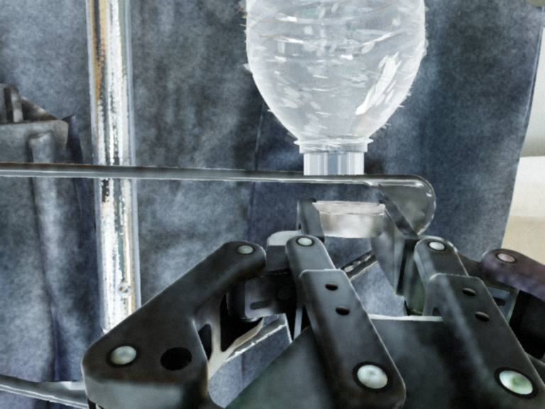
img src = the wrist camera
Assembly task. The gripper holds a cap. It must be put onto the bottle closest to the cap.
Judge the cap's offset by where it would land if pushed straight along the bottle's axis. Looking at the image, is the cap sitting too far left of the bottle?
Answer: No

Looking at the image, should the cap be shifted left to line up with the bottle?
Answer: Yes

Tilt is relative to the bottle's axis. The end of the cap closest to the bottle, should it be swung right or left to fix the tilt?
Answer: It should be swung left.

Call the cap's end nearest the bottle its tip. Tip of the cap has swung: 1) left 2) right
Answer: 2
